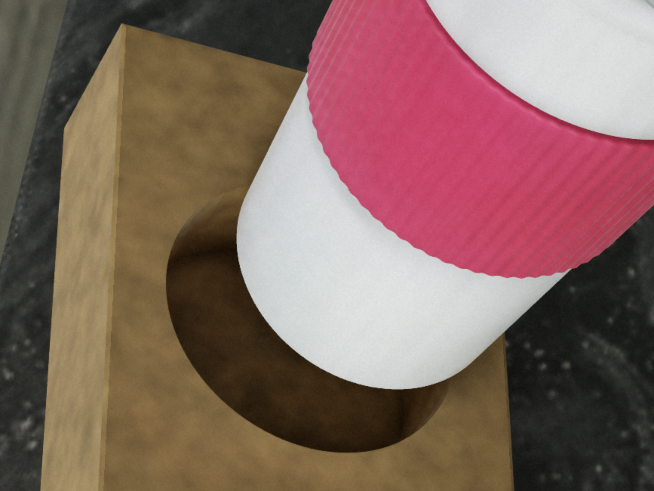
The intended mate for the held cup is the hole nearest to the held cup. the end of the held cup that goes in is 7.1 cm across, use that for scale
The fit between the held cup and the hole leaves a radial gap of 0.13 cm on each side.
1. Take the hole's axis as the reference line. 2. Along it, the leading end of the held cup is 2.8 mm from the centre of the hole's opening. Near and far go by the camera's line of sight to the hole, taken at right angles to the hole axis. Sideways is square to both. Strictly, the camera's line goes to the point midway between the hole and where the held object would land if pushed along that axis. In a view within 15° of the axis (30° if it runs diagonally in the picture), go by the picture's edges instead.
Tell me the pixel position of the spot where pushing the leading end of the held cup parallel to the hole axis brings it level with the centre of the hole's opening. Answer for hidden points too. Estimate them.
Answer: (362, 273)

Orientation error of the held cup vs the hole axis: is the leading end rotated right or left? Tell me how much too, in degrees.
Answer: Right, 1°

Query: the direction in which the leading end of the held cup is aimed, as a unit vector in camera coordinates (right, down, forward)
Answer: [-0.35, 0.49, 0.79]

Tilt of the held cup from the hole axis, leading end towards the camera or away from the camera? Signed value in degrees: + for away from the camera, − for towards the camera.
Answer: 3

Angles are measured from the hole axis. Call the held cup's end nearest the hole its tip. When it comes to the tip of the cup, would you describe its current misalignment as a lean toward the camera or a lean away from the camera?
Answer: Away

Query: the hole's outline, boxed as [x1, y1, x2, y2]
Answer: [166, 183, 454, 452]

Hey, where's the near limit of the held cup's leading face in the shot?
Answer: (298, 357)

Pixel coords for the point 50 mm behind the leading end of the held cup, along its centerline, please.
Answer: (450, 154)

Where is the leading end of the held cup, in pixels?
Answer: (366, 267)

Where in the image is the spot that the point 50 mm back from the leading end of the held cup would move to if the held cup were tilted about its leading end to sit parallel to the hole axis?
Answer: (458, 148)

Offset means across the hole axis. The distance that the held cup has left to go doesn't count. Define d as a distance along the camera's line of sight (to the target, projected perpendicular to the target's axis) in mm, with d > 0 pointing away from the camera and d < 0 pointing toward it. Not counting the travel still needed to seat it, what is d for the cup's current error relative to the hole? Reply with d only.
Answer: 19.4

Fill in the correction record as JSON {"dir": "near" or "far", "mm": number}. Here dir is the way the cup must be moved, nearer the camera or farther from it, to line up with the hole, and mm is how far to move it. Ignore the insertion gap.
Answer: {"dir": "near", "mm": 19.4}

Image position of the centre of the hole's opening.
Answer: (313, 313)

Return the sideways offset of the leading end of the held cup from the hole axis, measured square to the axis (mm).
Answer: 19.7 mm
